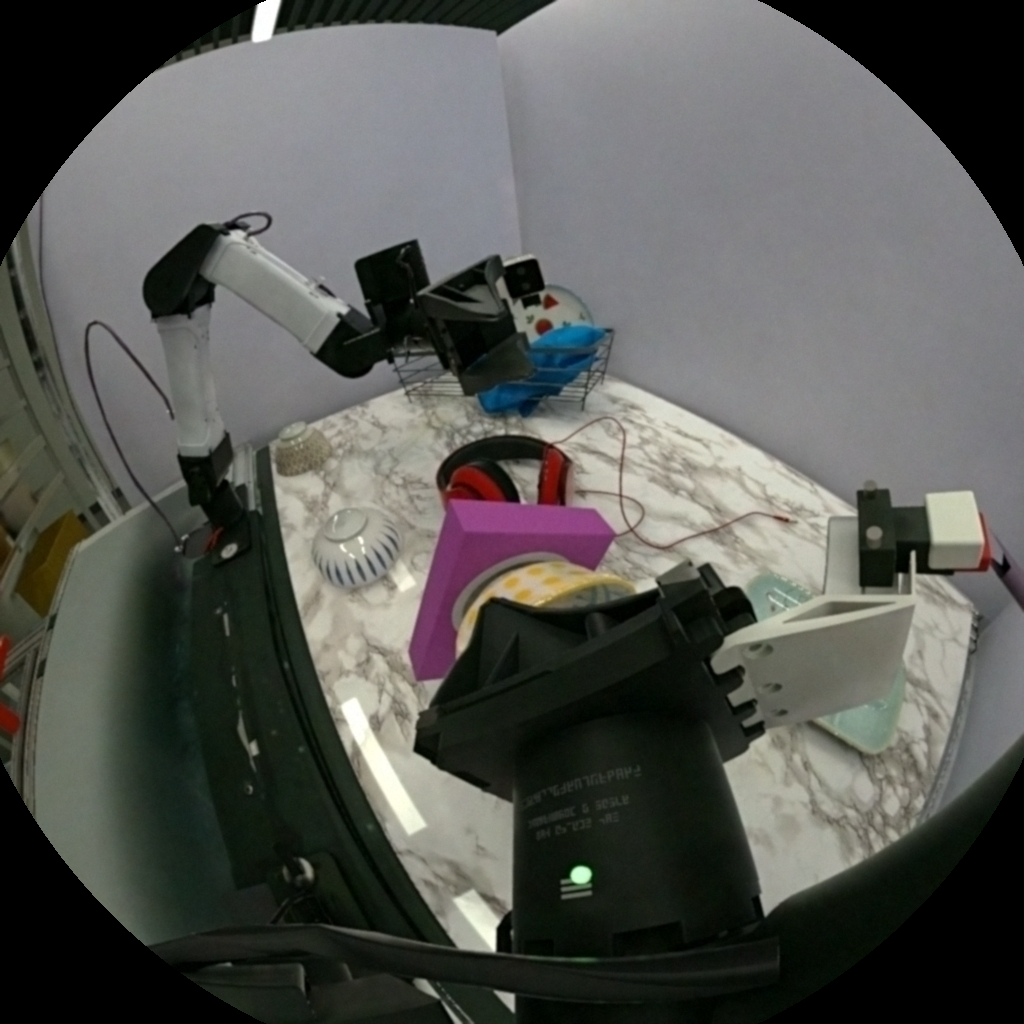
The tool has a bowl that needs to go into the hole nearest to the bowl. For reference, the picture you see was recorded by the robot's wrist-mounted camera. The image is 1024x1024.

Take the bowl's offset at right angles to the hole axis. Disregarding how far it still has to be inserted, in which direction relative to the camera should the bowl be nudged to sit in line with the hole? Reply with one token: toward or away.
away

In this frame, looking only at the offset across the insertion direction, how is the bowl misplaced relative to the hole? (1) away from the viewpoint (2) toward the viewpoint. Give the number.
2

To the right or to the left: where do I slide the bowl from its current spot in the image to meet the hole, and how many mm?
To the right, 1.7 mm

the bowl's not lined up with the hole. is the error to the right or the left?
to the left

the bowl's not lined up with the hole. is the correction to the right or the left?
to the right

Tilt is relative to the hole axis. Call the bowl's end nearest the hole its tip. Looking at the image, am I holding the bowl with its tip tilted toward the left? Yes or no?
Yes
